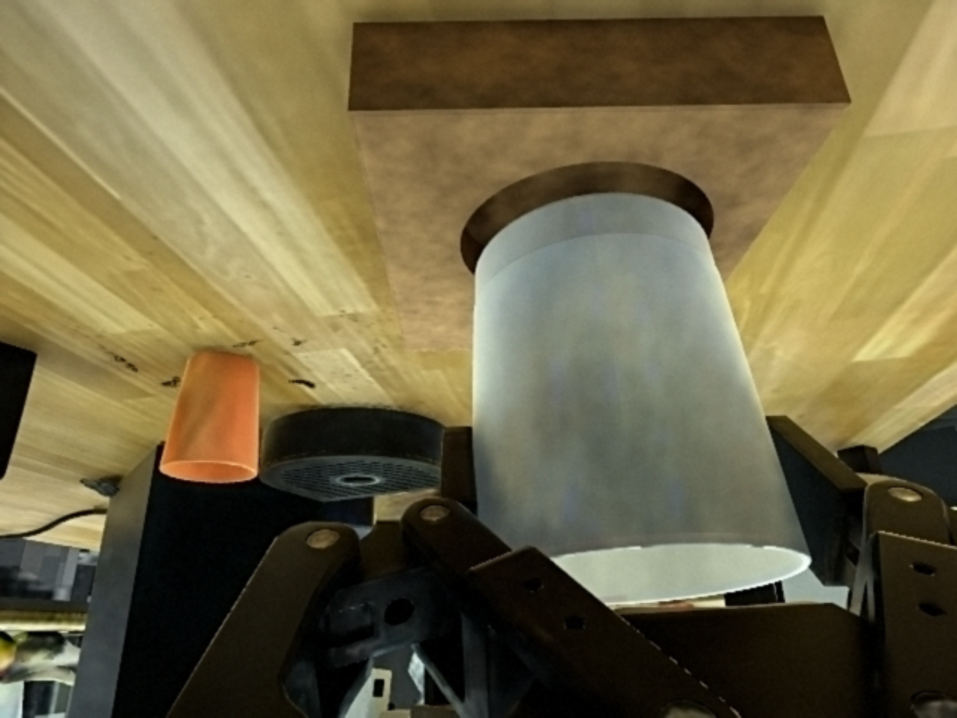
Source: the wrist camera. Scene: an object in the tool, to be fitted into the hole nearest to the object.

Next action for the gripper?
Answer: Swing the object's tail end 5° away from the camera, pivoting on its leading end. Shift the object 4.4 mm towards the camera. Then slide it straight in.
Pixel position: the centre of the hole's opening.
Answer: [583, 244]
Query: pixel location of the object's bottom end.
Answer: [588, 269]
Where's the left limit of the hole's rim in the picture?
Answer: [463, 260]
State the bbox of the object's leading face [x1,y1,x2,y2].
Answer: [475, 189, 706, 328]
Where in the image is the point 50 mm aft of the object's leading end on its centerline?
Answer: [613, 437]
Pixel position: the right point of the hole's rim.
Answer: [713, 226]
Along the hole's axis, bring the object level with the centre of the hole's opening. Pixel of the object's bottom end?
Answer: [587, 252]
